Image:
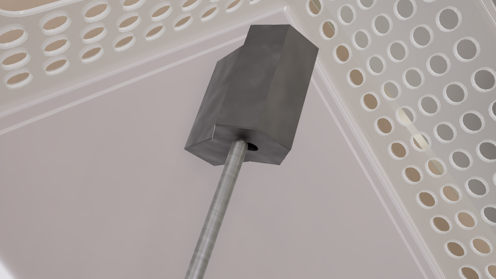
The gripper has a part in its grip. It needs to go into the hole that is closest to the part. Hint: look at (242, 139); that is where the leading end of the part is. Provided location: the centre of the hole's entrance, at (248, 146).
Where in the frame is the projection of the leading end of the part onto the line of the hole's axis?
(248, 146)
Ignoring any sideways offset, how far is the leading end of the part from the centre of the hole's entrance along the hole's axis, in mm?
0.1 mm
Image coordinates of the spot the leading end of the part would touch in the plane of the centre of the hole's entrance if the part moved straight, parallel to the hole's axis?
(242, 138)
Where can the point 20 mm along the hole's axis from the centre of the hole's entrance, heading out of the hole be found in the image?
(230, 204)
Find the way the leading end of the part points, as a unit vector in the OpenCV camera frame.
[0.30, -0.87, 0.40]
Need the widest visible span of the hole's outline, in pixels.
19 px
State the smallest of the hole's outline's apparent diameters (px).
7 px
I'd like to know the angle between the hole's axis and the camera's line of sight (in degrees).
68°
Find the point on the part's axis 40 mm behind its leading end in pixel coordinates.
(198, 264)
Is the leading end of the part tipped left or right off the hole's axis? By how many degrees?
right, 1°
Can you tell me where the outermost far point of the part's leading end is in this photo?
(241, 141)
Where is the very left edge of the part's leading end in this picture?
(235, 136)
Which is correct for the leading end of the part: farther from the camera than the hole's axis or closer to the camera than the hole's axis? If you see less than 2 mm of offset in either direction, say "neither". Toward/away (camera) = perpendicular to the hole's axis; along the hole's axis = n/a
closer
